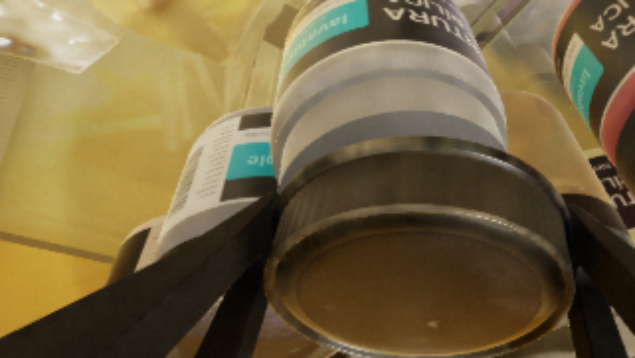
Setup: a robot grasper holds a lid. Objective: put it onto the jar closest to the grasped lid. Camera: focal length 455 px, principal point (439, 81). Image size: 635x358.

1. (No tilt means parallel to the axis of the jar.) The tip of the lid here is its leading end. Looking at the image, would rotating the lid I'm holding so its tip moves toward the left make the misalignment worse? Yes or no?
No
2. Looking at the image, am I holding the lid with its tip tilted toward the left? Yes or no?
No
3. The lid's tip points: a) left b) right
b
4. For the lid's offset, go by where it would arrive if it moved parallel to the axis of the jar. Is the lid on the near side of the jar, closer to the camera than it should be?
No
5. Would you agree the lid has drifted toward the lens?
No
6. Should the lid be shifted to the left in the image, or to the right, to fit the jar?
It should be shifted to the left.
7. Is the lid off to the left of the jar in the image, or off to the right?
It's off to the right.
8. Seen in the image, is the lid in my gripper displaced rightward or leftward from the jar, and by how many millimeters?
Rightward, 4.0 mm
